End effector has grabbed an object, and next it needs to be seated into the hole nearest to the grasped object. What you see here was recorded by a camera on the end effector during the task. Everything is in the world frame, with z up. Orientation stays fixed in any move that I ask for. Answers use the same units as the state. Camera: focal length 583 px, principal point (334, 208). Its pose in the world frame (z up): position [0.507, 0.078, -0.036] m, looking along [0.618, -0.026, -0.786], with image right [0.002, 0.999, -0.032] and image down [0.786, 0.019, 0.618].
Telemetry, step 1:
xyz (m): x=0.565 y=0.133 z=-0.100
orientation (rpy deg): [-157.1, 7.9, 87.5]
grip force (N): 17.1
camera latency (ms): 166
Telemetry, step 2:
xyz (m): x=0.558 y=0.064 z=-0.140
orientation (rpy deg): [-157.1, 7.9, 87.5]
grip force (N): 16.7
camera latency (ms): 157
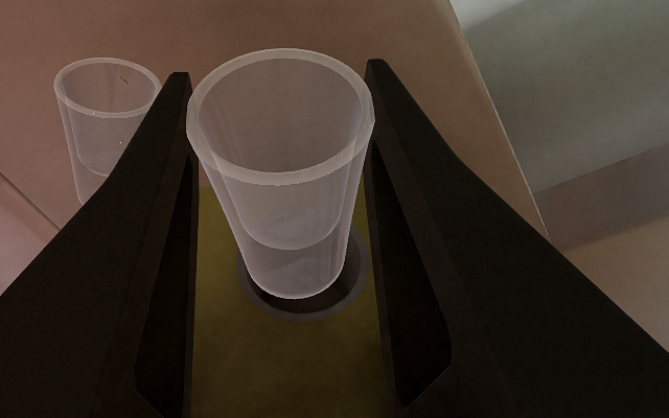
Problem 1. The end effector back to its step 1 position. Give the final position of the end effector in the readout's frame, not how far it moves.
x=0.565 y=0.133 z=-0.100

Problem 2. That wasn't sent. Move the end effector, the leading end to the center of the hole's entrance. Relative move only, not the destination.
x=0.006 y=0.001 z=-0.005

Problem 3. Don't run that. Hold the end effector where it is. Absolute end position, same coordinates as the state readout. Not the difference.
x=0.558 y=0.064 z=-0.140
